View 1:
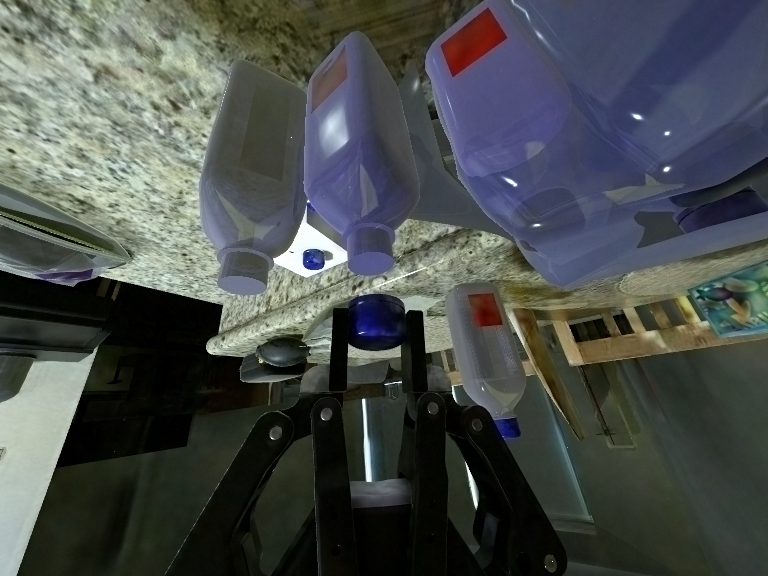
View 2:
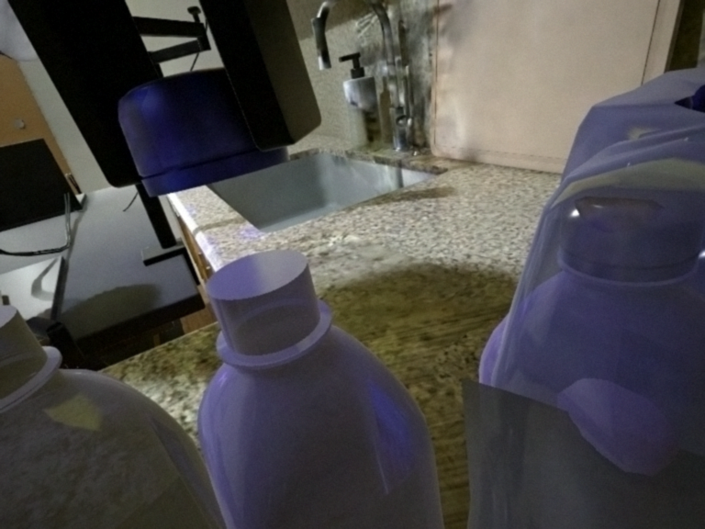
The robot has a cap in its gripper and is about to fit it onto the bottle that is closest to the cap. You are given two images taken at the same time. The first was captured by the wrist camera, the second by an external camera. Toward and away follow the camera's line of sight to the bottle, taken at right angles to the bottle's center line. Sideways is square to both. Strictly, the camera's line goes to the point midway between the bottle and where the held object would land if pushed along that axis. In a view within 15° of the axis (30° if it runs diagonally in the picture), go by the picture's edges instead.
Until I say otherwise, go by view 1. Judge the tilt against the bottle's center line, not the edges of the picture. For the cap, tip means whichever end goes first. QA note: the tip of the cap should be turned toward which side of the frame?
Left
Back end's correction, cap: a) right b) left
a
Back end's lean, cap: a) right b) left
b
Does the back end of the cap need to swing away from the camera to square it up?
Yes
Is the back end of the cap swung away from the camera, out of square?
No
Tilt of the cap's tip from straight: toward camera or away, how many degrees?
Away, 6.7°
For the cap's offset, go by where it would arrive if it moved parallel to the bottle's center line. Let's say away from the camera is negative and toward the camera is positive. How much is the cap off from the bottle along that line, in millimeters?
-2.4 mm
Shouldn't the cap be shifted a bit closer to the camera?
Yes
